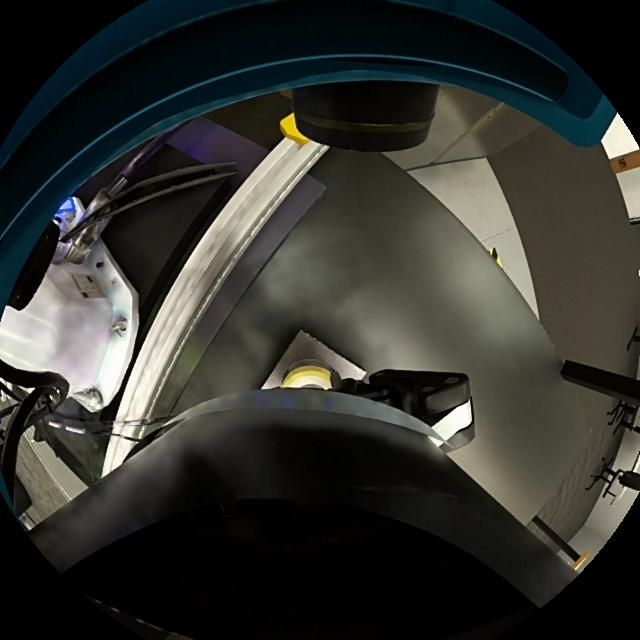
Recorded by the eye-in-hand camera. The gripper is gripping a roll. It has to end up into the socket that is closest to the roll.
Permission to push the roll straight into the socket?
No. Swing the roll's rear end 5° right and 2° farther from the camera, pivoting on its leading end. Then slide it straight in.
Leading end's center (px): (311, 391)
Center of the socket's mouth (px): (310, 383)
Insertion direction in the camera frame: [-0.10, -0.10, 0.99]
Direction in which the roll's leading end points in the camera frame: [-0.01, -0.07, 1.00]
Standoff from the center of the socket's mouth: 14.9 mm
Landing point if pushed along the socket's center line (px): (310, 384)
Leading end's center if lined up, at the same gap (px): (311, 390)
